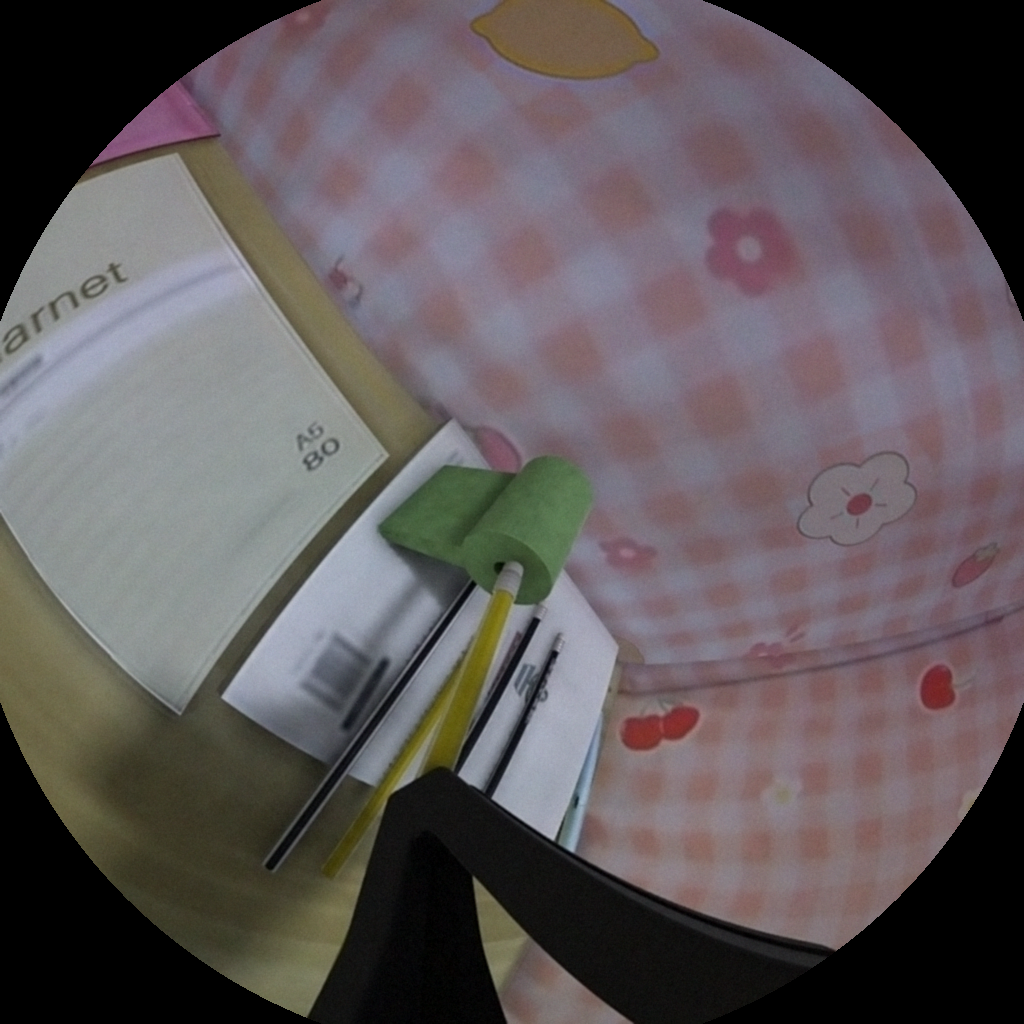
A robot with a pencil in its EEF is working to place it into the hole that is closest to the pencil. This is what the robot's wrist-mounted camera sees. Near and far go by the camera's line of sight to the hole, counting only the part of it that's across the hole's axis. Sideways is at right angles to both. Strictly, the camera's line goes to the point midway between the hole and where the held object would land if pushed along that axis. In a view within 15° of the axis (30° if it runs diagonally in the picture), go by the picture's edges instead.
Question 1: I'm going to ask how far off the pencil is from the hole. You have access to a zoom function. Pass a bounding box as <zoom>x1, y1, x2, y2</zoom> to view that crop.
<zoom>460, 540, 580, 660</zoom>
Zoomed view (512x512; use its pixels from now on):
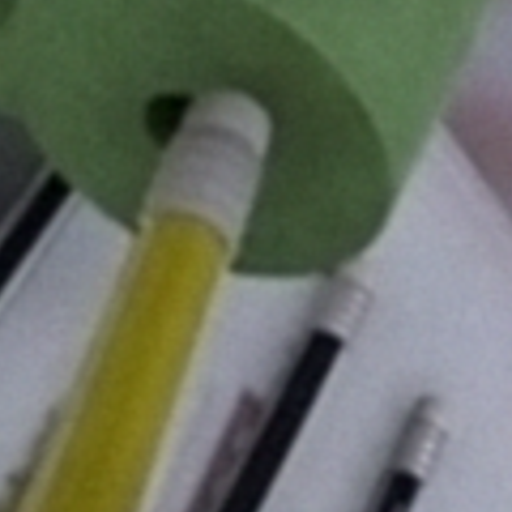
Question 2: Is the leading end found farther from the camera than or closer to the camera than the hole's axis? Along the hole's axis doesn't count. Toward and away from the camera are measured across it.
Closer
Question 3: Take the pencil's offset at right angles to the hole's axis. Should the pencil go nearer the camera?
No
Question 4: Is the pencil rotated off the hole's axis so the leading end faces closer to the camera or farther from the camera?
Farther
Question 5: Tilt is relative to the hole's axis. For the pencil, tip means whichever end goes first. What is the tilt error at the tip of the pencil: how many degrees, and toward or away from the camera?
11° away from the camera
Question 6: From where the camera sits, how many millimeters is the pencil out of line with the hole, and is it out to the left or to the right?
2.1 mm, to the right
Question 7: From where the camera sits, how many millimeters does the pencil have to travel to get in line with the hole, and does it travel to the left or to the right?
2.1 mm, to the left
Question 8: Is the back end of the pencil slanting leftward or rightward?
It slants rightward.
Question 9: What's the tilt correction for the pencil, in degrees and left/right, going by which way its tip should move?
7° right
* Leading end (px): [230, 118]
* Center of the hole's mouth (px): [190, 132]
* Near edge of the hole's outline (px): [207, 104]
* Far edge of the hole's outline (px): [173, 159]
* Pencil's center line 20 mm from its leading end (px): [163, 296]
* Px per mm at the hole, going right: 12.3
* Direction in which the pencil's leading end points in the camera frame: [0.23, -0.50, 0.83]
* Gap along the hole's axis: 1.2 mm
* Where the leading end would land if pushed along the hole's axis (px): [236, 108]
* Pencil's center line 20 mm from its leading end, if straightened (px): [114, 305]
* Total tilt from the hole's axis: 13°
